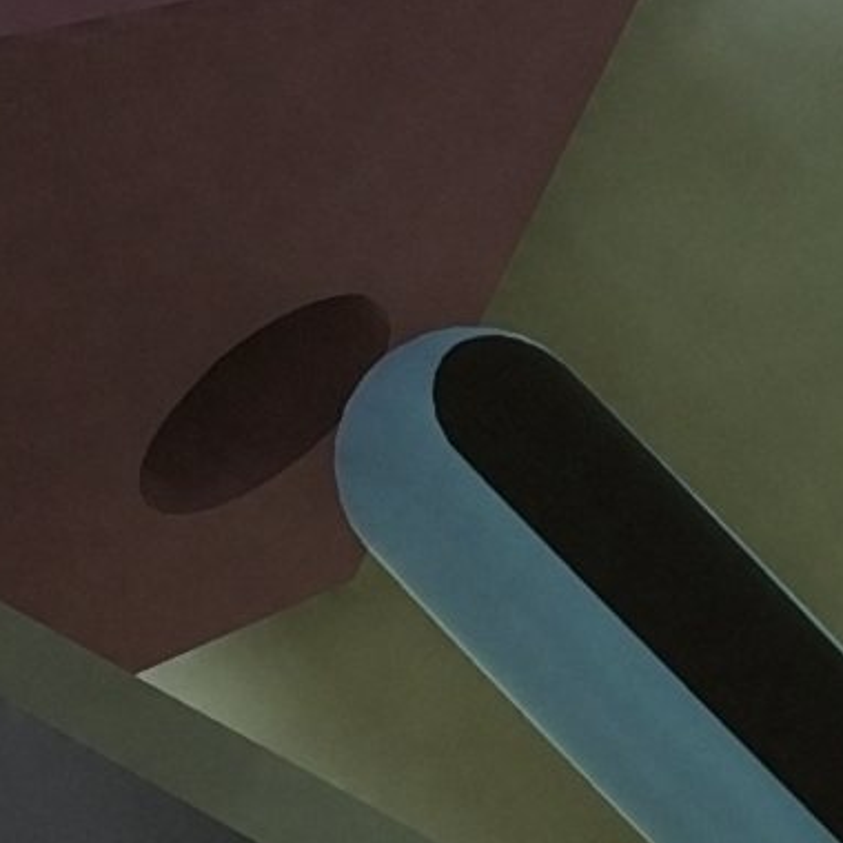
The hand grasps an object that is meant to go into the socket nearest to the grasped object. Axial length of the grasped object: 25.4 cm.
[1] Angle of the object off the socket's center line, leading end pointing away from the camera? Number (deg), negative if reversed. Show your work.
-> If it were straight, the object would be seen about 65° from end-on
It's seen about 74° from end-on
Its tail end leans 74 - 65 = 9° farther from the camera, so its leading end points closer to the camera
Answer: -9
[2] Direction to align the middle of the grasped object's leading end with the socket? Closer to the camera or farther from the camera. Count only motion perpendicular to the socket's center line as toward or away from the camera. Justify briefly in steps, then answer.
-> Leading end at x=382, y=365, socket at x=268, y=406
Gap along the axis ≈ 5.7 mm
Pushed straight in, it lands at x=316, y=297
Its miss has a component of 46.4 px closer to the camera
Scale that way ≈ 8.06 px/mm
Offset = 46.4 / 8.06 = 5.8 mm
Answer: farther
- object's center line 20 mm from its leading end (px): x=642, y=640
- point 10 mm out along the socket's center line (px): x=380, y=528
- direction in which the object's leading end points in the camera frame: [-0.66, -0.69, 0.29]
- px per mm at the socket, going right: 17.8
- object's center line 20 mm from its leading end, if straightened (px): x=636, y=630
